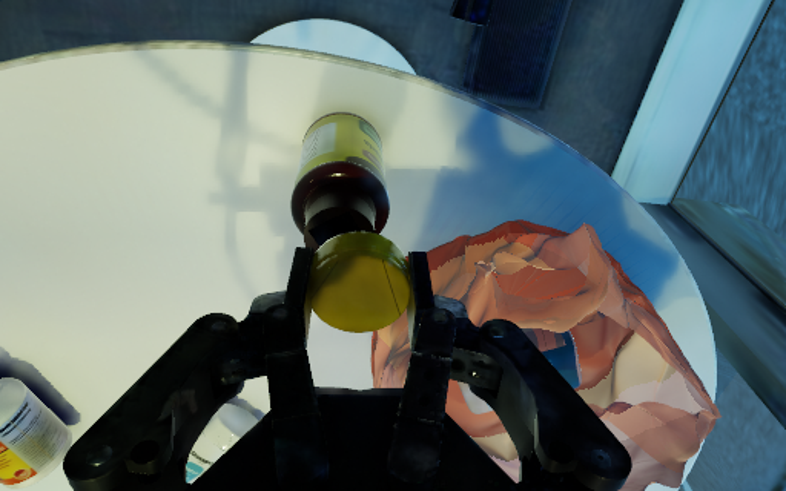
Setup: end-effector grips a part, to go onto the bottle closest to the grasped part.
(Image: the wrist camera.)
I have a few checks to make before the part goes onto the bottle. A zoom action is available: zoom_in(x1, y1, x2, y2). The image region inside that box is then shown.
zoom_in(260, 150, 450, 340)
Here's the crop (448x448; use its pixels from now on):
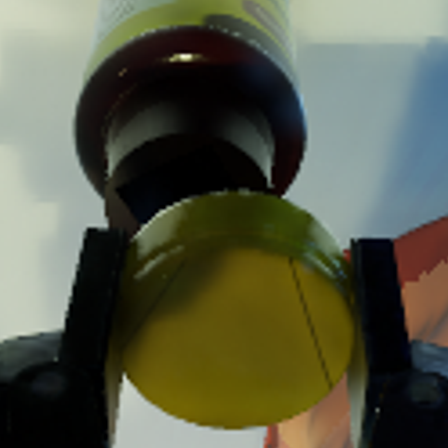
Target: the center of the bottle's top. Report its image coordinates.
(188, 206)
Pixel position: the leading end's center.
(235, 286)
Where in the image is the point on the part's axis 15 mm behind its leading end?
(235, 341)
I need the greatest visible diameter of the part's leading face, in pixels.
229 px
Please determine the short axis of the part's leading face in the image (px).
181 px
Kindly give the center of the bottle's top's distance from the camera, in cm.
23.2 cm
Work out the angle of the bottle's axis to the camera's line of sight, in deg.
33°
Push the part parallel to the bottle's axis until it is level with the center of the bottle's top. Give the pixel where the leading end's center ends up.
(233, 199)
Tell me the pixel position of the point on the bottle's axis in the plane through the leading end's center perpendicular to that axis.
(185, 294)
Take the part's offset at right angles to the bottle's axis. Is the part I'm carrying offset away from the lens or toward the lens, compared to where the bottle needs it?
It's offset toward the lens.
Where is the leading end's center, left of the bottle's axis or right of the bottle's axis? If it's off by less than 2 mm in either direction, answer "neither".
Right
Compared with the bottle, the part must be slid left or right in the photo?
Left
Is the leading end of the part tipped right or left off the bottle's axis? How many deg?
Right, 1°
